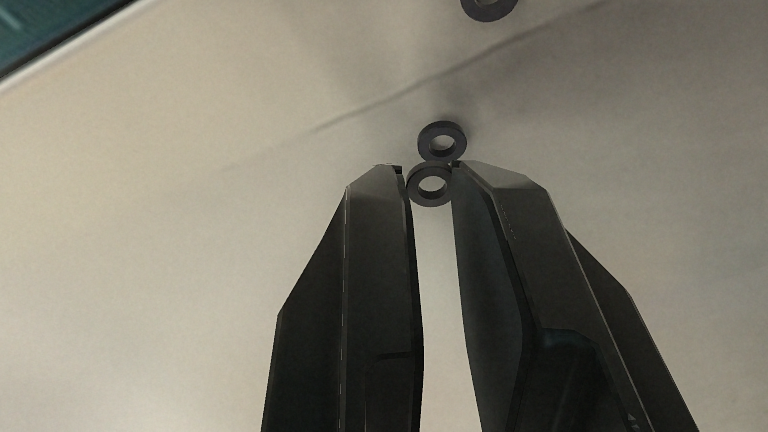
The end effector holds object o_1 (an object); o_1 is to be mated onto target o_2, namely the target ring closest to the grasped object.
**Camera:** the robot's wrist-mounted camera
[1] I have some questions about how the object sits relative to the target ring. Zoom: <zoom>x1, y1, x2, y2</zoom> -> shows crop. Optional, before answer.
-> <zoom>350, 80, 500, 230</zoom>
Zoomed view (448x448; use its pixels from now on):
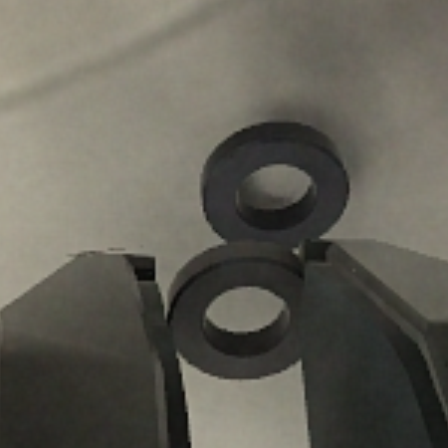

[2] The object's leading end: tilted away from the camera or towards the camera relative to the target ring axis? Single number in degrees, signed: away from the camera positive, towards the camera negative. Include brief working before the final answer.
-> If it were straight, the object would be seen about 42° from end-on
It's seen about 38° from end-on
Its rear end leans 42 - 38 = 4° towards the camera, so its leading end points away from the camera
So: 4

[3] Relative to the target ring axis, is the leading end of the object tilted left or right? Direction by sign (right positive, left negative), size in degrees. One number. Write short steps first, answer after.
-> Leading end at (243, 300)
10 mm back along its center line: (256, 409)
If it were straight, that would be at (260, 417)
The difference has a component of 2.5 px left
At about 17.73 px/mm, that's 2.5 / 17.73 = 0.1 mm
Its rear end leans asin(0.1 / 10) = 1° that way, so its leading end points right
So: 1

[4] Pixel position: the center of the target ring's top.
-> (275, 198)

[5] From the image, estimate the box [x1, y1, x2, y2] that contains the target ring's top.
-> [202, 138, 350, 255]

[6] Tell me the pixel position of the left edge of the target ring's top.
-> (202, 211)

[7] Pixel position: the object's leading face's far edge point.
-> (253, 359)

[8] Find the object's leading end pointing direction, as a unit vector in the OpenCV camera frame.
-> [-0.02, -0.66, 0.75]

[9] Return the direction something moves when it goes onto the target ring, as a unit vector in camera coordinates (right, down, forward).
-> [-0.04, -0.70, 0.71]

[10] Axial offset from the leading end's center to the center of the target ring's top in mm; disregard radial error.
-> 9.0 mm

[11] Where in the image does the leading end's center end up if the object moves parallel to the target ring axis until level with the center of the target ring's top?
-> (229, 207)
